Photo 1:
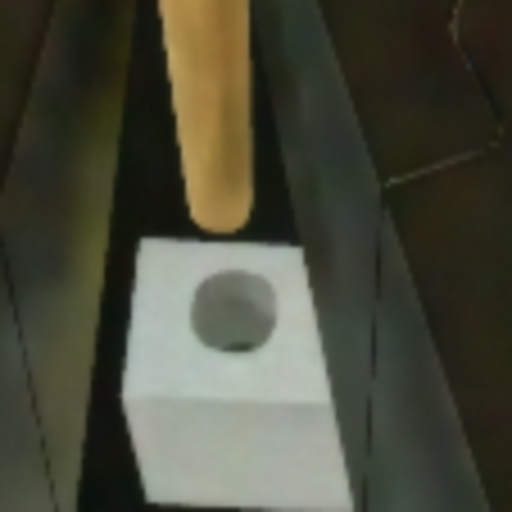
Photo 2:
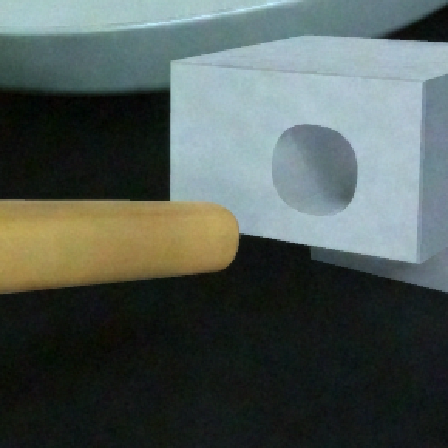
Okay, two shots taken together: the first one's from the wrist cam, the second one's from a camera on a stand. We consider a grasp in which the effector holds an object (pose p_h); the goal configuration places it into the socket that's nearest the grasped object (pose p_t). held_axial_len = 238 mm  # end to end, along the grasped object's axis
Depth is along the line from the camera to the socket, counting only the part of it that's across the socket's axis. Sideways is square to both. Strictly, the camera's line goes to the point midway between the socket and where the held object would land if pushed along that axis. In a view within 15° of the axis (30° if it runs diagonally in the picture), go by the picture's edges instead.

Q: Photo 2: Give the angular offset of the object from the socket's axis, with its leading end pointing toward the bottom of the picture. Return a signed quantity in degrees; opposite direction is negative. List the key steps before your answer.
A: Leading end at [214, 236]
20 mm back along its center line: [90, 242]
If it were straight, that would be at [97, 286]
The difference has a component of 43.5 px toward the top of the picture
At about 11.67 px/mm, that's 43.5 / 11.67 = 3.7 mm
Its back end leans asin(3.7 / 20) = 11° that way, so its leading end points toward the bottom of the picture
Answer: 11
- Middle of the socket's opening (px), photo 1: [234, 311]
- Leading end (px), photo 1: [220, 205]
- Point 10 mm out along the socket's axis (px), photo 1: [230, 276]
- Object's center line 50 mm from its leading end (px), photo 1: [209, 58]
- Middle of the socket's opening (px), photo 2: [313, 170]
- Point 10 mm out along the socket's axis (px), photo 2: [272, 186]
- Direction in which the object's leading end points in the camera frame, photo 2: [0.65, 0.06, 0.75]
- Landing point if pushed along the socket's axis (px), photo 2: [317, 192]
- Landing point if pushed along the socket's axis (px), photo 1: [231, 291]
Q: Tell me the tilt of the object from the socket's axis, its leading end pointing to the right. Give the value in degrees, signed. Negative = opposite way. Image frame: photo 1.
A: -1
